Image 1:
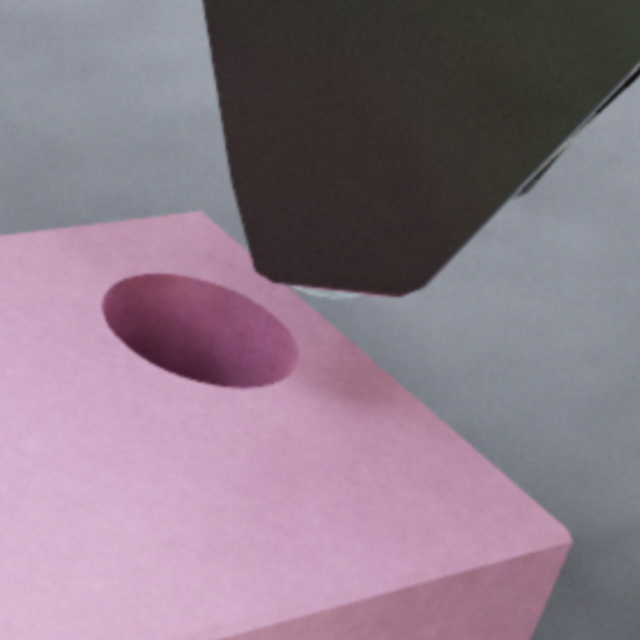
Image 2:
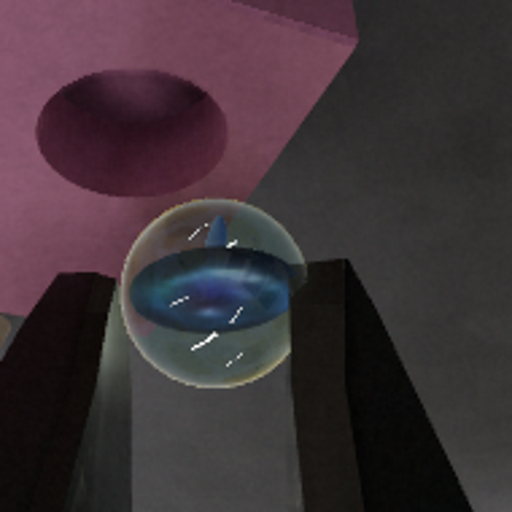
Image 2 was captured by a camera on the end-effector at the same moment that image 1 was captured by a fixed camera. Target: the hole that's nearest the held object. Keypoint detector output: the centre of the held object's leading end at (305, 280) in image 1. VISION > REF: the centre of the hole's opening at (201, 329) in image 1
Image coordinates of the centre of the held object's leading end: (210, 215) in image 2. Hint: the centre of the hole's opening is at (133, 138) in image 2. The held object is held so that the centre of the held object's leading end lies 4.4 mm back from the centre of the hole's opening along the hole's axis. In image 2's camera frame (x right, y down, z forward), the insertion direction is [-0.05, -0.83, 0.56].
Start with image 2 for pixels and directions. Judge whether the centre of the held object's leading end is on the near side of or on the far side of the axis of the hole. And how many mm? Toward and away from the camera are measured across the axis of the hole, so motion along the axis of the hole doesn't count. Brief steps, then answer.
Image 2: leading end at (210, 215), hole at (133, 138)
Image 1: leading end at (305, 280), hole at (201, 329)
Let g be the gap along the axis, d the offset away from image 2's camera, and s the offset to the right in image 2
s ≈ 5.7 mm
In image 2 it looks 5.9 mm out along the axis: 0.75 g + 0.66 d - 0.03 s = 5.9
In image 1 it looks 5.9 mm across the axis (right is positive): 0.94 d + 0.33 s = 5.9
Solving: g = 4.3 mm, d = 4.3 mm
Answer: Far side, 4.3 mm
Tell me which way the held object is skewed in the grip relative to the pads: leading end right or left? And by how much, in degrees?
Left, 5°
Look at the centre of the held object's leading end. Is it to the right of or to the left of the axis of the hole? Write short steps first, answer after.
Leading end at (210, 215), hole at (133, 138)
Gap along the axis ≈ 4.4 mm
Pushed straight in, it lands at (207, 172)
Its miss has a component of 73.8 px right
Scale that way ≈ 12.86 px/mm
Offset = 73.8 / 12.86 = 5.7 mm
Answer: Right
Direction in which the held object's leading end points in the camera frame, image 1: [-0.38, 0.85, 0.36]
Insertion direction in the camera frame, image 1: [-0.35, 0.87, 0.36]
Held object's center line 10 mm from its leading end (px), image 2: (217, 329)
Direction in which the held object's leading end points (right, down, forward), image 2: [-0.06, -0.85, 0.53]
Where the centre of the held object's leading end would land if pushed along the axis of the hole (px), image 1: (286, 330)
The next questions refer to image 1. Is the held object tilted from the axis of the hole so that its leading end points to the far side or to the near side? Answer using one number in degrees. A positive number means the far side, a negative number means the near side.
0
